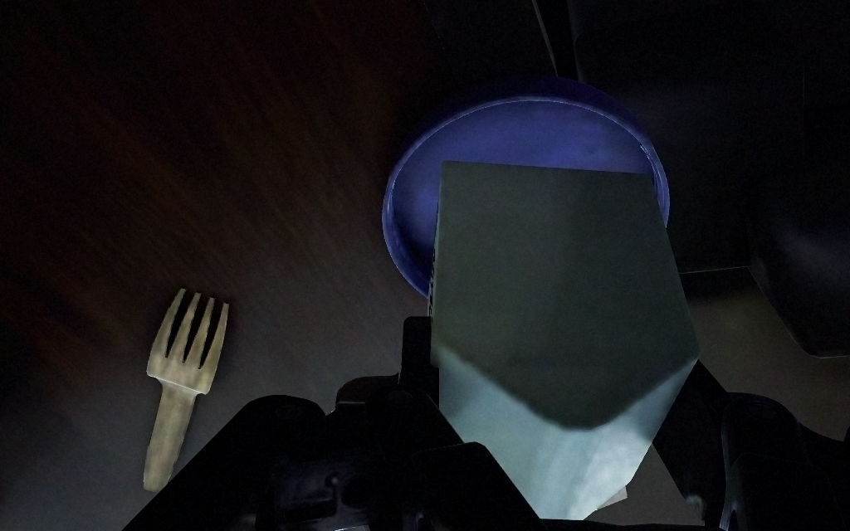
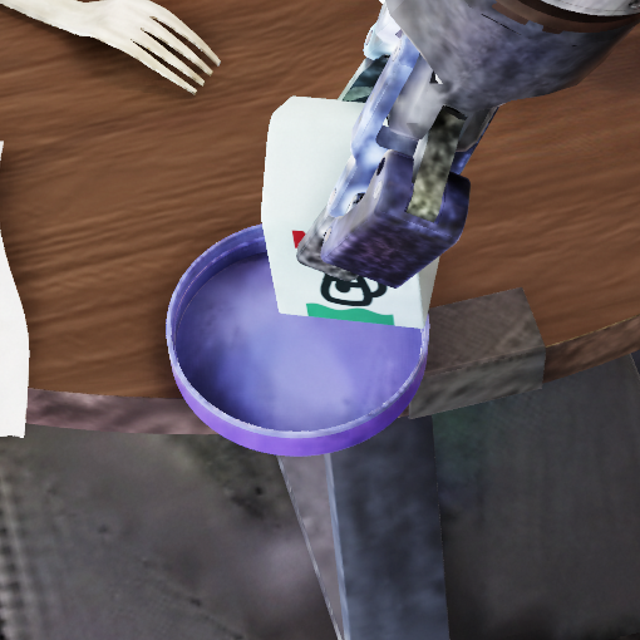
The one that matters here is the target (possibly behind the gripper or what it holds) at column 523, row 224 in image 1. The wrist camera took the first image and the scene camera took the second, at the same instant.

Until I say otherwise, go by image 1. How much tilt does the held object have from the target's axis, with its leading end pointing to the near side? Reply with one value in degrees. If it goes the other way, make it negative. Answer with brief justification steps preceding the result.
If it were straight, the held object would be seen about 38° from end-on
It's seen about 44° from end-on
Its back end leans 44 - 38 = 6° to the far side, so its leading end points to the near side
Answer: 6
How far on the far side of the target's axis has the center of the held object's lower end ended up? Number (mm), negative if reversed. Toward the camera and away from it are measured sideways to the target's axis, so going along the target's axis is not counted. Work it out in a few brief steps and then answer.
Image 1: leading end at [529, 240], target at [523, 224]
Image 2: leading end at [365, 261], target at [297, 325]
Let g be the gap along the axis, d the offset away from image 1's camera, and s the offset to the right in image 1
s ≈ 1.3 mm
In image 1 it looks 4.5 mm out along the axis: 0.6 g + 0.8 d = 4.5
In image 2 it looks 23.7 mm across the axis (right is positive): -1.0 d + 0.01 s = 23.7
Solving: g = 39.1 mm, d = -23.7 mm
Answer: -23.7
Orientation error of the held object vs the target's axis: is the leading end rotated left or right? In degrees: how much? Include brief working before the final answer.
Leading end at [529, 240]
50 mm back along its center line: [544, 399]
If it were straight, that would be at [543, 385]
The difference has a component of 0.4 px right
At about 4.71 px/mm, that's 0.4 / 4.71 = 0.1 mm
Its back end leans asin(0.1 / 50) = 0° that way
Answer: 0°
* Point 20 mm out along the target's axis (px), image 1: [526, 263]
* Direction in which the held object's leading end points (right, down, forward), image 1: [0.03, -0.72, 0.70]
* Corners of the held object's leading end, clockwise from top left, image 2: [308, 195], [450, 209], [424, 330], [278, 314]
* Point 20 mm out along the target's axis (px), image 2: [296, 292]
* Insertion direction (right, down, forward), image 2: [0.03, 0.54, 0.84]
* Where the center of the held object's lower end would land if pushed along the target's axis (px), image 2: [364, 326]
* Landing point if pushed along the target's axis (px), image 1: [521, 162]
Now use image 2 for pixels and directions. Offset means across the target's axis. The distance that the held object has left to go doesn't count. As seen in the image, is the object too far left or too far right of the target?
Too far right
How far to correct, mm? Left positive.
23.7 mm
